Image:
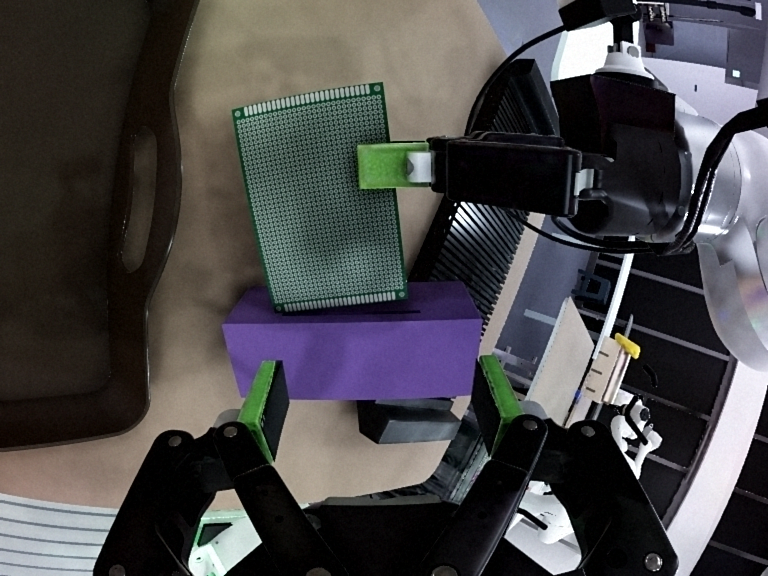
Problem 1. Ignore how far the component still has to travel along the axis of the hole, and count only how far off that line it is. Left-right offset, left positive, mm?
5.8 mm
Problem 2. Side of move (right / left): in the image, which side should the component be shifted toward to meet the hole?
Right
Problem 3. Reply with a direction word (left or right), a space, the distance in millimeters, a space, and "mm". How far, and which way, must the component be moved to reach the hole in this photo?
right 5.8 mm
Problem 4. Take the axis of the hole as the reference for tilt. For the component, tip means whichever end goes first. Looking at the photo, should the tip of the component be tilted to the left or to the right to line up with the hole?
To the left.
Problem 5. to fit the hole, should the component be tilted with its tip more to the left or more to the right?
left
